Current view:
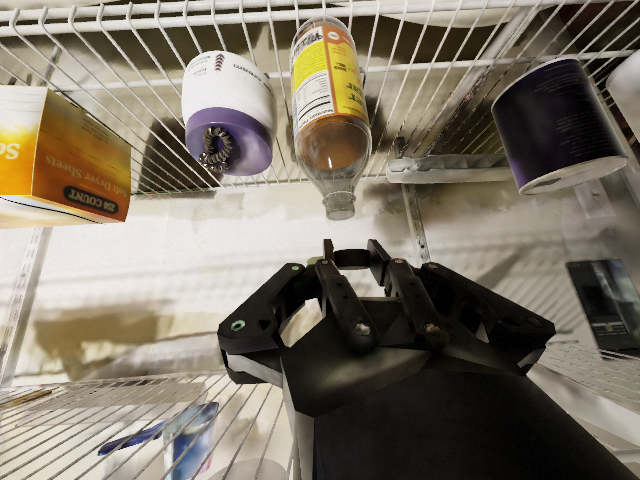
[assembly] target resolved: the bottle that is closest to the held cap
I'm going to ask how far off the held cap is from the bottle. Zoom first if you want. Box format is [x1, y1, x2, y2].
[300, 180, 400, 280]
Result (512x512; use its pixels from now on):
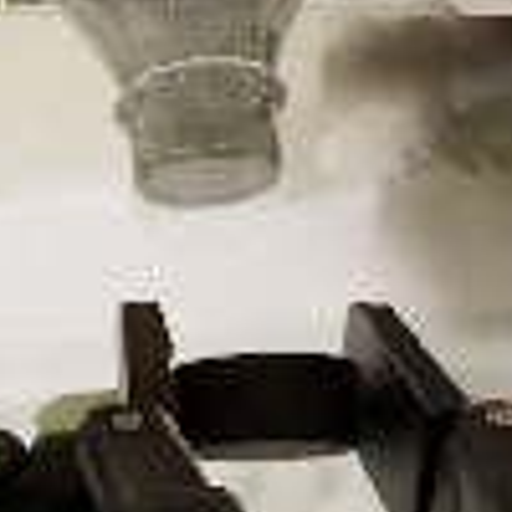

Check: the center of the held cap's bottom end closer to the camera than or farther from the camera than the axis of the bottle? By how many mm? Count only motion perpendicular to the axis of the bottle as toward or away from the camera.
Hard to tell from this view: somewhere between 7.0 mm closer and 4.0 mm farther. I'd look again from closer, or from another side.

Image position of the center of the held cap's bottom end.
[262, 370]

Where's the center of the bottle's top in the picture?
[208, 185]

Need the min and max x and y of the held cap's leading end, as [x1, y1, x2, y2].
[166, 350, 360, 387]

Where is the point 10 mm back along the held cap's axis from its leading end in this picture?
[265, 434]

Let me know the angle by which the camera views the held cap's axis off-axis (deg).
79°

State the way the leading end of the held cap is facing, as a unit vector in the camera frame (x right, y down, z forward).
[-0.01, -0.97, 0.25]

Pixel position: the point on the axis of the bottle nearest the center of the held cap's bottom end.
[227, 372]
